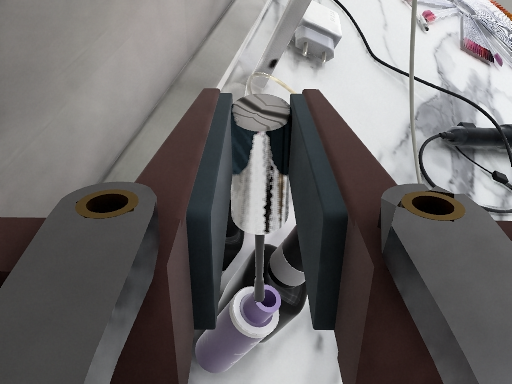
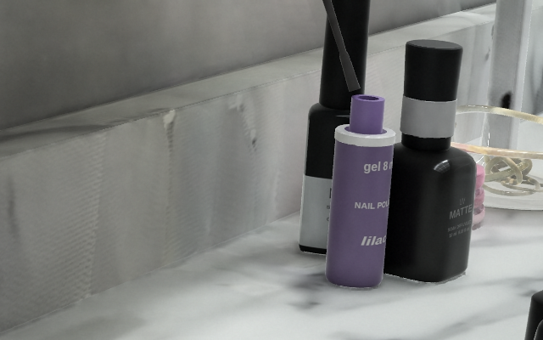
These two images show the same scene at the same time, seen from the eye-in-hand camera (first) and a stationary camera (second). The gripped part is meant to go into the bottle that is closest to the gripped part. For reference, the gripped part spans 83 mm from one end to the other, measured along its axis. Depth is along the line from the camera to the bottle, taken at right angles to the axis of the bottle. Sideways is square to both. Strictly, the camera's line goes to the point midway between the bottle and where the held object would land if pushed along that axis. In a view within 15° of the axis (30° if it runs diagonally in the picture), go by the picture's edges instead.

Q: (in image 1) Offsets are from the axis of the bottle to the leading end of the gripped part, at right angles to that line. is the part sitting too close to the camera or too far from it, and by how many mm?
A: too close to the camera, 4.1 mm
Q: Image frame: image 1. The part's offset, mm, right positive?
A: -2.4 mm
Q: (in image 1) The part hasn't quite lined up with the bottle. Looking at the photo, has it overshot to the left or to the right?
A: It has overshot to the left.
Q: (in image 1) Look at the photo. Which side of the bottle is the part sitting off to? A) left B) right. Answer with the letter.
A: A
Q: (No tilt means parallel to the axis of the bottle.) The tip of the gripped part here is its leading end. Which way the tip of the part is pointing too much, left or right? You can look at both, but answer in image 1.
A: It points too much to the right.
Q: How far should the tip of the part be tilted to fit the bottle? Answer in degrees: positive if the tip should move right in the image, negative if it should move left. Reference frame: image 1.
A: -20°
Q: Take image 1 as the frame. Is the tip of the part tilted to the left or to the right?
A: The tip is tilted to the right.
